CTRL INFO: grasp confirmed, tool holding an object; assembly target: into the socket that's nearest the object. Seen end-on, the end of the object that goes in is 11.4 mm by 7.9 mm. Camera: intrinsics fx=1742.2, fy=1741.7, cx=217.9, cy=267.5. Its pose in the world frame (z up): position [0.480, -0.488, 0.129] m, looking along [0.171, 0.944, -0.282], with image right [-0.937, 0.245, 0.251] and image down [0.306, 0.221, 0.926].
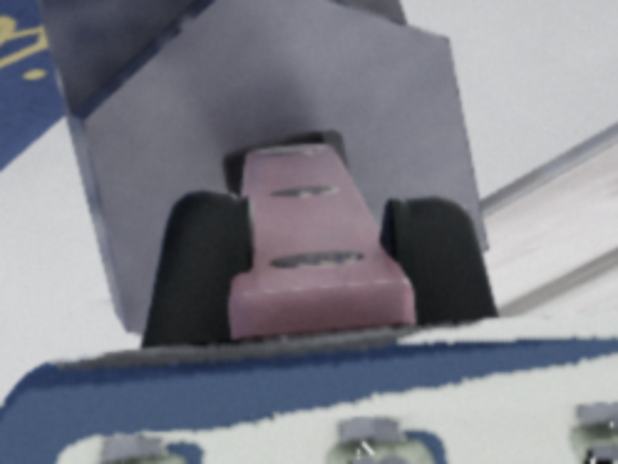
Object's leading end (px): [291, 173]
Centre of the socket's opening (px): [289, 185]
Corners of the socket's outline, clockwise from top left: [219, 151], [339, 124], [358, 219], [239, 247]
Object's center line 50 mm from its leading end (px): [299, 219]
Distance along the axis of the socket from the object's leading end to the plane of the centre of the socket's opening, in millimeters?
Can't tell exactly from nearly end-on: probably 0 to 11 mm. A side view would settle it.
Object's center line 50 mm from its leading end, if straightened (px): [384, 206]
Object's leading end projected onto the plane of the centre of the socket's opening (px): [290, 173]
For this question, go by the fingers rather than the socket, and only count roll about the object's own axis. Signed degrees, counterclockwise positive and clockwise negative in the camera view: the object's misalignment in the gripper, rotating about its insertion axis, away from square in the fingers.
5°
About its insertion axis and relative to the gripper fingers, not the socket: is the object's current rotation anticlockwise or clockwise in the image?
anticlockwise
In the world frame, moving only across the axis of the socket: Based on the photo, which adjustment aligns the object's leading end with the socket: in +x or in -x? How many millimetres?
+x, 0.6 mm
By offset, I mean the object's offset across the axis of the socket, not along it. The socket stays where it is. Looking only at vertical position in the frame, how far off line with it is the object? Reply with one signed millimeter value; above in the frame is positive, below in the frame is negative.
+1.6 mm
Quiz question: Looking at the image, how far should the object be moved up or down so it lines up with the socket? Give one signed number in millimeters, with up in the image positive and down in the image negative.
-1.6 mm
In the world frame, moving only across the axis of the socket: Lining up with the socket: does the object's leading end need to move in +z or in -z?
+z
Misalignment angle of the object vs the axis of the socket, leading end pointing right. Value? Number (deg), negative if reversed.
+10
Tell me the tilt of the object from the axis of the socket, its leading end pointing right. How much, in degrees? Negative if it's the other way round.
+10
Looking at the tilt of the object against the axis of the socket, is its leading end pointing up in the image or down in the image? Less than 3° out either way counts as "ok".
ok
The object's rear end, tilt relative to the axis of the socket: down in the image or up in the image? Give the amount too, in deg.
Down, 1°
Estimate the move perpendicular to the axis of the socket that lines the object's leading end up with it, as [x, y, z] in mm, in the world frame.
[0.6, 0.5, 1.4]
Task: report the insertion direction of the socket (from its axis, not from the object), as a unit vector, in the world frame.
[0.27, 0.86, -0.42]
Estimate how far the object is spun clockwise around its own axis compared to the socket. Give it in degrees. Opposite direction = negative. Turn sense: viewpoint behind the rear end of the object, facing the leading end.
+7
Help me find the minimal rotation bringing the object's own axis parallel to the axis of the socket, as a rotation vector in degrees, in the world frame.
[-2, -4, -9]
